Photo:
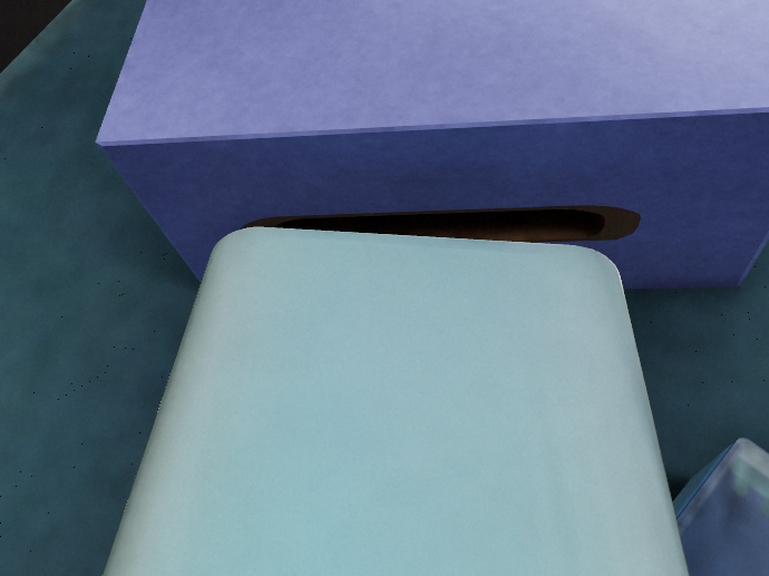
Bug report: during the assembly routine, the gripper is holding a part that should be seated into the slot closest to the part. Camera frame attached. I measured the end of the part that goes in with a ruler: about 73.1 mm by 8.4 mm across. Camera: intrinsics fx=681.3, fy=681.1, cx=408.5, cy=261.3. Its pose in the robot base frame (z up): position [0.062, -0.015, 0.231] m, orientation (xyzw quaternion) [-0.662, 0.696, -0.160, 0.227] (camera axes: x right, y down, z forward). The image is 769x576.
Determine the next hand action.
Swing the part's back end 12° away from the camera, pivoting on its leading end. Turn it 9° counterclockwise, as seen from its back end. Move the part 3.8 mm right and 24.2 mm away from the camera. Then push it straight in.
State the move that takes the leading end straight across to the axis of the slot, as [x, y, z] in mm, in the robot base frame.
[-0.1, -1.4, -24.5]
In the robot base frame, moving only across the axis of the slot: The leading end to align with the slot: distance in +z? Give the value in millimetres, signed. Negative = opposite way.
-24.5
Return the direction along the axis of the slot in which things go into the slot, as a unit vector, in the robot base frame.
[1.00, -0.06, 0.00]
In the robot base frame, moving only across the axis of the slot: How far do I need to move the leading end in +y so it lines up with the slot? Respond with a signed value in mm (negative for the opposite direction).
-1.4
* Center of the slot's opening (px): [434, 228]
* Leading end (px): [415, 241]
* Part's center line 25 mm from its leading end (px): [411, 352]
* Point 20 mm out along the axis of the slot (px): [432, 305]
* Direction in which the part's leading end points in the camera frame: [0.03, -0.73, 0.69]
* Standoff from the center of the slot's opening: 19.6 mm
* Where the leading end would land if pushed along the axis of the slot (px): [418, 159]
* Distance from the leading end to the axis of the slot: 24.5 mm
